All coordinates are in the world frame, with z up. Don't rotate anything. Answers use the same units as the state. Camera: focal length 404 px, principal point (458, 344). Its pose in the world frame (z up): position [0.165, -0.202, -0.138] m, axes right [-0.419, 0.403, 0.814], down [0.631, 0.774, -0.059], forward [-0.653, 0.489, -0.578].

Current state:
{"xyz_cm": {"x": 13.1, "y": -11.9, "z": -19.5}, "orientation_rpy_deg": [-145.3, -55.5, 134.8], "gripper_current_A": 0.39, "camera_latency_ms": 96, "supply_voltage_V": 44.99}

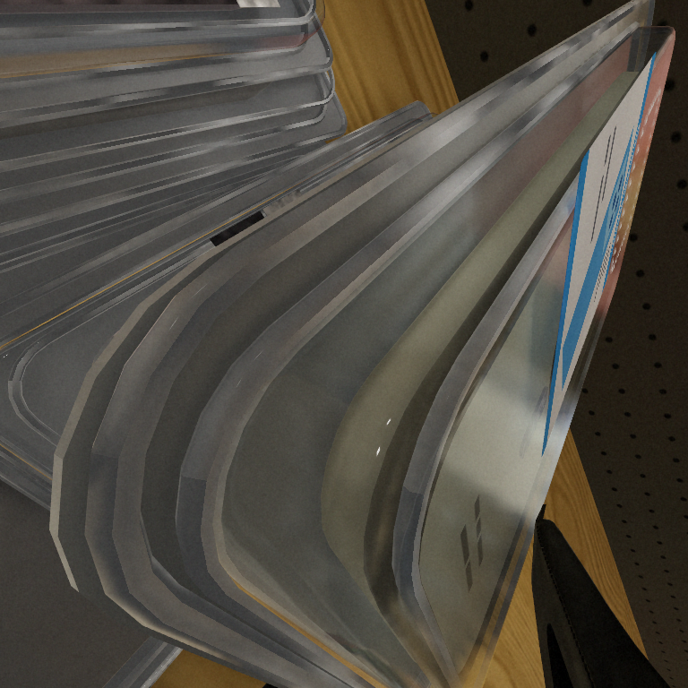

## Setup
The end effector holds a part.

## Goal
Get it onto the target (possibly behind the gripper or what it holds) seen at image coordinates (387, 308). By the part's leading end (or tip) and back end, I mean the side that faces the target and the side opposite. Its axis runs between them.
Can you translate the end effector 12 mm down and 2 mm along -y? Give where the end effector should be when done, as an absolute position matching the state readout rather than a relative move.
{"x": 13.1, "y": -12.1, "z": -20.7}

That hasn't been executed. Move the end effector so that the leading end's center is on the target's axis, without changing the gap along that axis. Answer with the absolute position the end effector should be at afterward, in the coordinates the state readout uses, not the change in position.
{"x": 14.0, "y": -11.9, "z": -19.5}

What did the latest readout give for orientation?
[-145.3, -55.5, 134.8]
